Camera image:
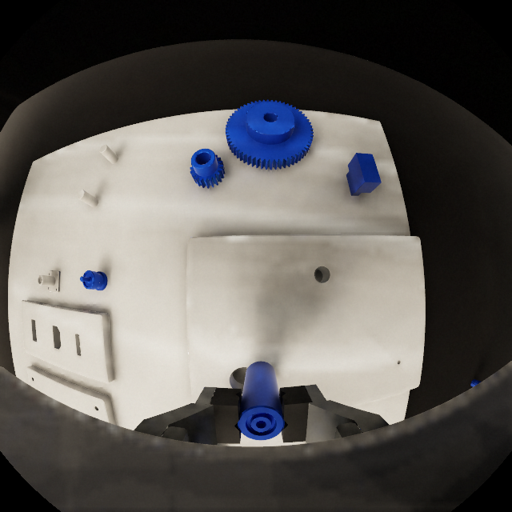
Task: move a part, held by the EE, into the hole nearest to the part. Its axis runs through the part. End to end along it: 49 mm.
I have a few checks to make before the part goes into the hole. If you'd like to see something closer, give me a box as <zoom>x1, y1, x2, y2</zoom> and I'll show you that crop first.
<zoom>190, 310, 310, 430</zoom>
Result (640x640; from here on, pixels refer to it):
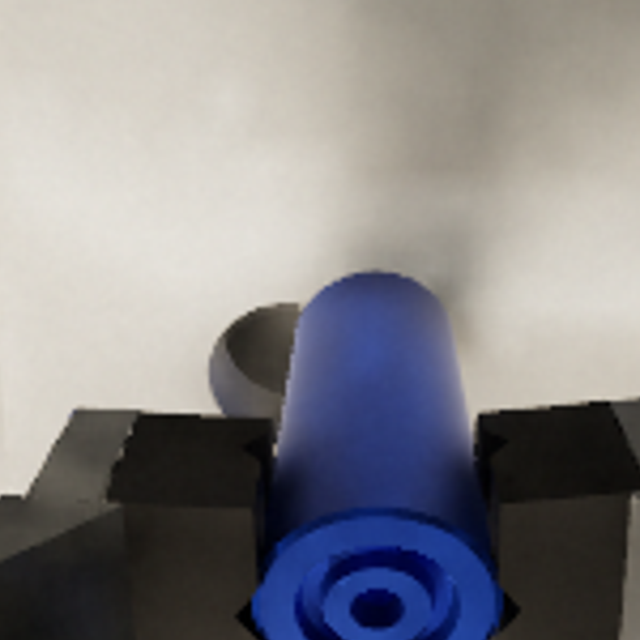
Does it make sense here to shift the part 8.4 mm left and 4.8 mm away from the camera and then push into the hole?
Yes. It's already straight, so go ahead.
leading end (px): (374, 340)
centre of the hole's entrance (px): (290, 376)
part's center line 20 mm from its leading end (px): (375, 423)
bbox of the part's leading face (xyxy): [295, 269, 453, 408]
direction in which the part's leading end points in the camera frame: [0.02, 0.14, 0.99]
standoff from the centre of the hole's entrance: 0.3 mm
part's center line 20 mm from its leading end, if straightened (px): (378, 420)
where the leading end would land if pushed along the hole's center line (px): (374, 339)
